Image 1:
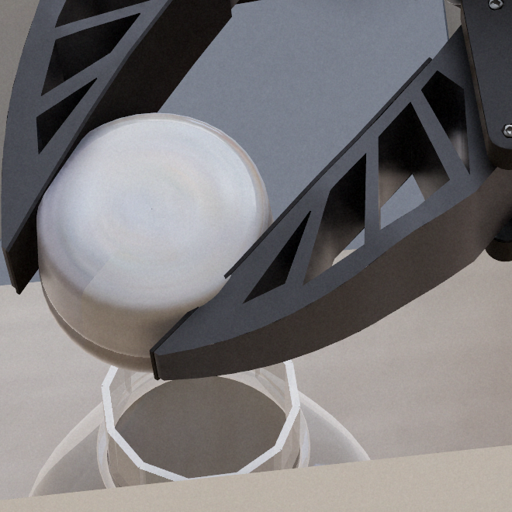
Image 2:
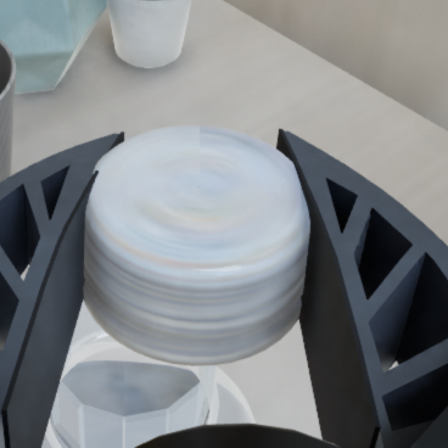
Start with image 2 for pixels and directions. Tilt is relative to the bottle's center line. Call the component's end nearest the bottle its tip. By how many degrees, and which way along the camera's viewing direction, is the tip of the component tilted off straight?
4° toward the camera
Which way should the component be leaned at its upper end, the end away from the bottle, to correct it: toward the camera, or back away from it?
Toward the camera
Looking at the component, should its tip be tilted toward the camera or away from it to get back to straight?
away
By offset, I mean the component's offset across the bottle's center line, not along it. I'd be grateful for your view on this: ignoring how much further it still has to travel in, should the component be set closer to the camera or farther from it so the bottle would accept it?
farther
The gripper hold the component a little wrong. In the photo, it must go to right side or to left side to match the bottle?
Left side
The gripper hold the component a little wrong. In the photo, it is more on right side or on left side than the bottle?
Right side
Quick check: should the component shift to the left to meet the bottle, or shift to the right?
It should shift to the left.
